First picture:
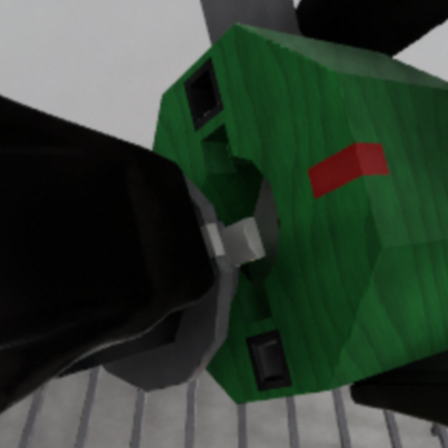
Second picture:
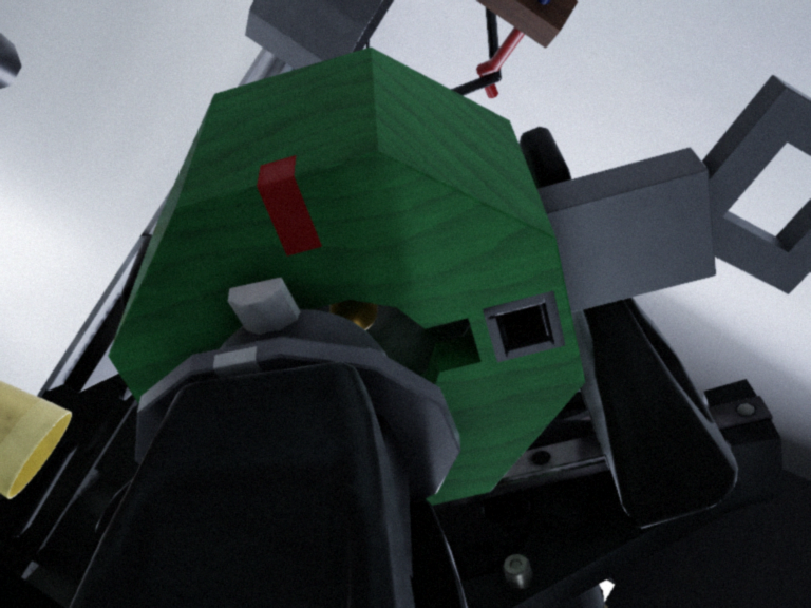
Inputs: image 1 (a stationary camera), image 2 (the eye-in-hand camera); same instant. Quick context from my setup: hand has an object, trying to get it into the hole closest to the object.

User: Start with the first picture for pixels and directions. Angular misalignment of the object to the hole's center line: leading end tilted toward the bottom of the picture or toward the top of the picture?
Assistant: Up
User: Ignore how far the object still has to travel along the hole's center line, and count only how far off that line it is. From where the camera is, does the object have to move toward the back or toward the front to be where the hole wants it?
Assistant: front
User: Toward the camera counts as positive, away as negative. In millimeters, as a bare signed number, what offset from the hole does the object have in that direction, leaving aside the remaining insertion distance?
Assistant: -6.9
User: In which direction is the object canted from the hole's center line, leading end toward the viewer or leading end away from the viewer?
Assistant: Away
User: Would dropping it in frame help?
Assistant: No
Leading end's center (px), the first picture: [197, 263]
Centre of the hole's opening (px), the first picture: [235, 224]
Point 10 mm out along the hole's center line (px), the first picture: [189, 228]
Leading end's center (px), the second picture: [304, 358]
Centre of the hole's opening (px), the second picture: [355, 370]
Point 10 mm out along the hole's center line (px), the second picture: [355, 416]
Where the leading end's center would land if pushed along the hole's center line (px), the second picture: [305, 337]
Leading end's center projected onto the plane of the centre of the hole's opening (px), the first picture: [218, 260]
